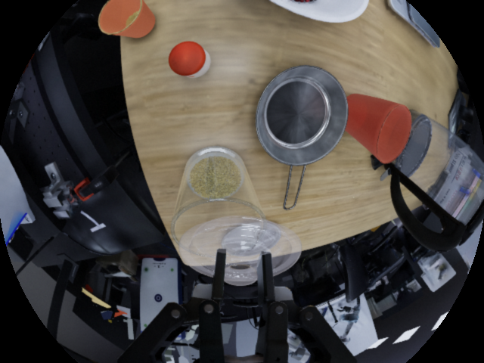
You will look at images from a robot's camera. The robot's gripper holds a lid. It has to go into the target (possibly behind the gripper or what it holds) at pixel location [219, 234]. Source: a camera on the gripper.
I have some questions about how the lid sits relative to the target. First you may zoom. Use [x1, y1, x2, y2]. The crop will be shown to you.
[70, 100, 320, 350]
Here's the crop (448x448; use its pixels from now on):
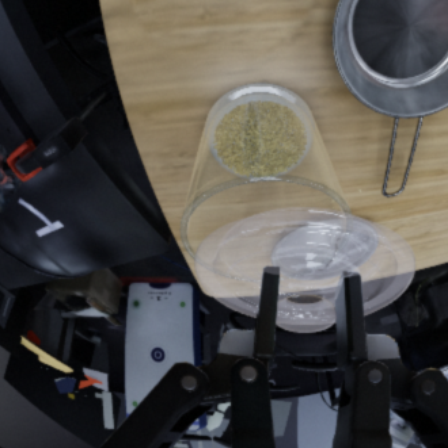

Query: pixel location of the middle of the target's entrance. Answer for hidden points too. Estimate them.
x=267, y=241

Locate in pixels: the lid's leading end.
x=305, y=260

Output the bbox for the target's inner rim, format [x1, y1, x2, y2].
[186, 182, 347, 279]

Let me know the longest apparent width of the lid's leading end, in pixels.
170 px

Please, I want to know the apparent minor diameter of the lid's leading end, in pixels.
91 px

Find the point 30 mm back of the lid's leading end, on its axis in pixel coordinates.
x=304, y=323

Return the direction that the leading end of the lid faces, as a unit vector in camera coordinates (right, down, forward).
[0.00, -0.59, 0.80]

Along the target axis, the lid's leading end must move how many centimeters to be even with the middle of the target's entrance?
1.78 cm

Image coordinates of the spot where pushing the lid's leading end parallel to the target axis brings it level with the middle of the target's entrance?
x=299, y=230

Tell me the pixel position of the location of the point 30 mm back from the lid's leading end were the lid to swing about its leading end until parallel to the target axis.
x=317, y=322

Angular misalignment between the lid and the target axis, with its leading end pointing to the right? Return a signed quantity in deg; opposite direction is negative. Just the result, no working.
9

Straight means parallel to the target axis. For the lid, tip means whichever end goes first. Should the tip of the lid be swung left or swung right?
It should be swung left.

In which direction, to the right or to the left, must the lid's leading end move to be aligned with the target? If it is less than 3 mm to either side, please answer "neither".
left

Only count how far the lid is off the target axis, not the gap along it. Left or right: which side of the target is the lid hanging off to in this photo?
right

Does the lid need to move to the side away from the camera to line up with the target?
Yes

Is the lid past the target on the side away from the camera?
No

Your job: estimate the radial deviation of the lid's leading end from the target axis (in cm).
1.70 cm
